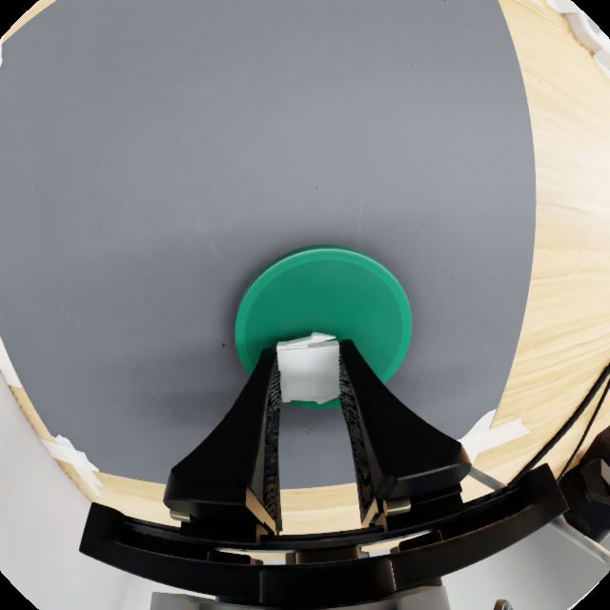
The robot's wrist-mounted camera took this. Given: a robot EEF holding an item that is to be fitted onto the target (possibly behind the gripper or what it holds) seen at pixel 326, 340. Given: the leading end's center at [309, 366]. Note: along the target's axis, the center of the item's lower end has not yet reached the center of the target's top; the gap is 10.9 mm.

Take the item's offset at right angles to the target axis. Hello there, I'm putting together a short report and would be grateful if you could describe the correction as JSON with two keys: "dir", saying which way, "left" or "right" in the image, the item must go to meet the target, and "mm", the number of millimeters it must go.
{"dir": "right", "mm": 9.4}

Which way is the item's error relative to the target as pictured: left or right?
Left

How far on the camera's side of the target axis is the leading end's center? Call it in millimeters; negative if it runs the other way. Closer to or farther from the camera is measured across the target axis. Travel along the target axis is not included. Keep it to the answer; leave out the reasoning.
-5.9

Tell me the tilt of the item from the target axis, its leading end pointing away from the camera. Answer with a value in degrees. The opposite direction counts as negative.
14

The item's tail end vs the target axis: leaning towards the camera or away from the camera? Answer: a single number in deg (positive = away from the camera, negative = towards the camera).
-14

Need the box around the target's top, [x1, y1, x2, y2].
[233, 247, 412, 409]

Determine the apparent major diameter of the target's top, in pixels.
180 px

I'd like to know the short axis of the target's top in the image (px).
160 px

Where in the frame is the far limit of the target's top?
[336, 408]

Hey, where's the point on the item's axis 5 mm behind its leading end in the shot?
[310, 370]

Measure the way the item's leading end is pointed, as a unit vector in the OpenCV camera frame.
[-0.02, -0.10, 0.99]

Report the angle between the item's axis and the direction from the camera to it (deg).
19°

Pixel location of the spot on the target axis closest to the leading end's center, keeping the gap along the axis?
[328, 351]

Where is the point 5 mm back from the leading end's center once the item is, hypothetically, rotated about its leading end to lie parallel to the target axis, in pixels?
[310, 372]
